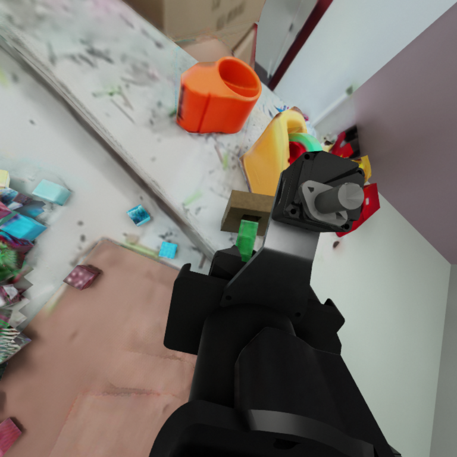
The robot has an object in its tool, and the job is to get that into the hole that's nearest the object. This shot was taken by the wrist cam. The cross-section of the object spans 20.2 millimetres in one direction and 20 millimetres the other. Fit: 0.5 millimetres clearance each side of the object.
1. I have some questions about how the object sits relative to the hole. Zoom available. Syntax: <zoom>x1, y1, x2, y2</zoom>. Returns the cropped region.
<zoom>190, 170, 290, 270</zoom>
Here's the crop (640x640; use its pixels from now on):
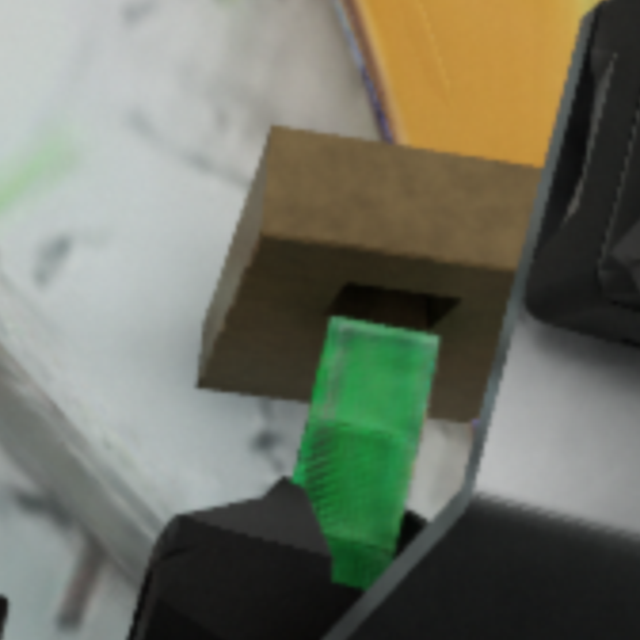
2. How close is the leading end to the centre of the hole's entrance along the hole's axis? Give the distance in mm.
3.8 mm
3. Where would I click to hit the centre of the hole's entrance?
(389, 307)
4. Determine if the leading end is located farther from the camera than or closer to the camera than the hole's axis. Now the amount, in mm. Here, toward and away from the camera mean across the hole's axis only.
Can't tell exactly from this view: probably between 4.0 mm farther and 14.0 mm farther. A closer look or another angle would help.
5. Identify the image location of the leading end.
(386, 340)
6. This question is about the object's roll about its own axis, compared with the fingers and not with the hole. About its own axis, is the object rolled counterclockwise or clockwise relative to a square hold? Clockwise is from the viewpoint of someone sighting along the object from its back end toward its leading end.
Counterclockwise
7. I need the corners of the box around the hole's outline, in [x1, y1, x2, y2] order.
[321, 282, 464, 330]
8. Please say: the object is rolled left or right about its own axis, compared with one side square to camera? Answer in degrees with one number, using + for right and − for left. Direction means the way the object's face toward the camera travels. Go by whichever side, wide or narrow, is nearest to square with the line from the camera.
-5
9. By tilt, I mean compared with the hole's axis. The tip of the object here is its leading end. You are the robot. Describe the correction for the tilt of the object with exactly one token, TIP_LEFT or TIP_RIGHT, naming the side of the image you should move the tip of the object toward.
TIP_LEFT
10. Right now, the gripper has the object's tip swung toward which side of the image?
Right
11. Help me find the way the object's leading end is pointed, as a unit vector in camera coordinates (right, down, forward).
[0.24, -0.94, 0.23]
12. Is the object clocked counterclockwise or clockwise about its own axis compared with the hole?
Counterclockwise
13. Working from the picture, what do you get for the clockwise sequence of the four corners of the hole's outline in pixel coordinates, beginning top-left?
(346, 282), (464, 299), (428, 330), (321, 315)
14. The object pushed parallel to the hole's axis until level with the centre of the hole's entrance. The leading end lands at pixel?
(387, 321)
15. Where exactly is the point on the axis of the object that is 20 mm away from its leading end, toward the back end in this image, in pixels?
(363, 441)
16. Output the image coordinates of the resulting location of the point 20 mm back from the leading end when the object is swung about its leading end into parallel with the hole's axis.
(378, 443)
